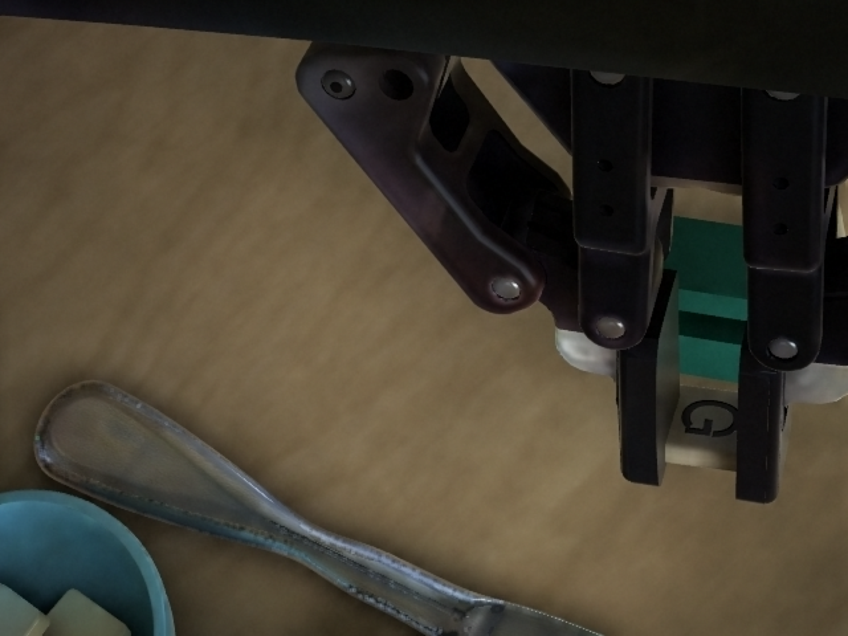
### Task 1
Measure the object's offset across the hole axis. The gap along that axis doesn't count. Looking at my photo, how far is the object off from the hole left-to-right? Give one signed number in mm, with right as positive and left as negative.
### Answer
+2.4 mm

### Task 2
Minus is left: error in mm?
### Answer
2.4 mm

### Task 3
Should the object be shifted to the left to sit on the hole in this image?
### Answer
Yes

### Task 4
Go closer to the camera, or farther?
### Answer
Farther.

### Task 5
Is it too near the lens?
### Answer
Yes

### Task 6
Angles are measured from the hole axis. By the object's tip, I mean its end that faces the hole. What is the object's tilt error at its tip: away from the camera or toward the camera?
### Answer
The tip is off by 4° away from the camera.

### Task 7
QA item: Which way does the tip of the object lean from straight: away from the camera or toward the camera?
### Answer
The tip leans 4° away from the camera.

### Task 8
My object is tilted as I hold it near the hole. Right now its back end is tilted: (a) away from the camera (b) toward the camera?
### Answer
b

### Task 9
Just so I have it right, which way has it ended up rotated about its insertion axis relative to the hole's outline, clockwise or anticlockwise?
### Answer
Anticlockwise
